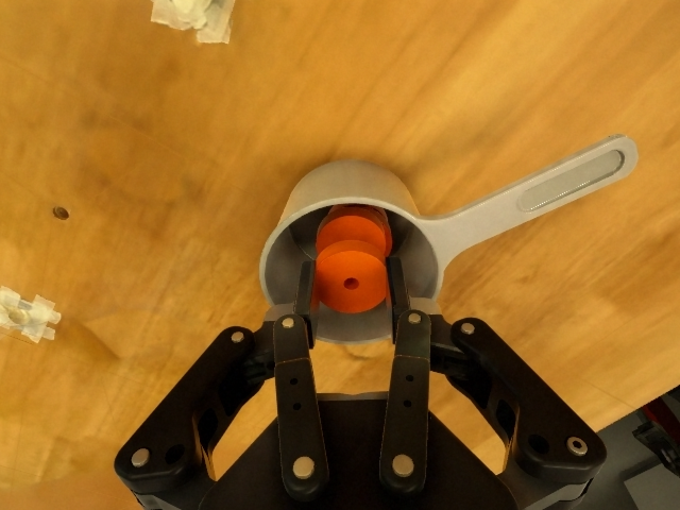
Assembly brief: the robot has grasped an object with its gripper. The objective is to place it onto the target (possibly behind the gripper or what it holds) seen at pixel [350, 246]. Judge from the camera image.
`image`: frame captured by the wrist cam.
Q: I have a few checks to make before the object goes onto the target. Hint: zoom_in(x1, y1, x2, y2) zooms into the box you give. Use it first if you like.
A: zoom_in(280, 190, 420, 330)
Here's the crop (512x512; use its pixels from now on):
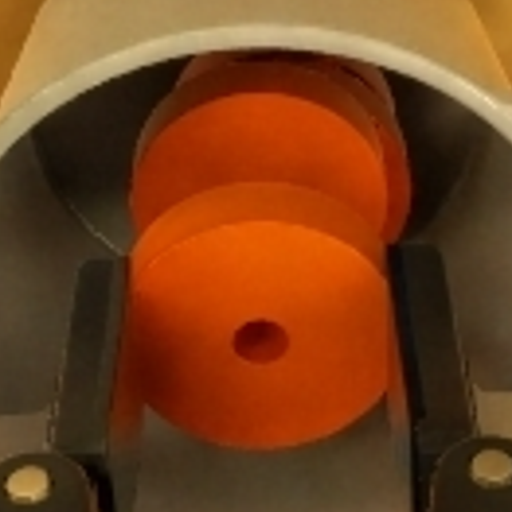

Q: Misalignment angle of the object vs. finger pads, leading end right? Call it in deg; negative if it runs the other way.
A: -0.2

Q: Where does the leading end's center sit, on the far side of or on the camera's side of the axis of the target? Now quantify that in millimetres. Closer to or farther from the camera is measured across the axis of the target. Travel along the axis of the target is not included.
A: 2 mm to the far side
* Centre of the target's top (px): [259, 206]
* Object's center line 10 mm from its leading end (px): [260, 342]
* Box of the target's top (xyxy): [129, 95, 387, 307]
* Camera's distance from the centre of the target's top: 21.3 cm
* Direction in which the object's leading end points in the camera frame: [0.01, -0.56, 0.83]
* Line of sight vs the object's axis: 36.0°
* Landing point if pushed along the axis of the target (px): [258, 217]
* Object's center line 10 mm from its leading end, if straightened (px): [260, 343]
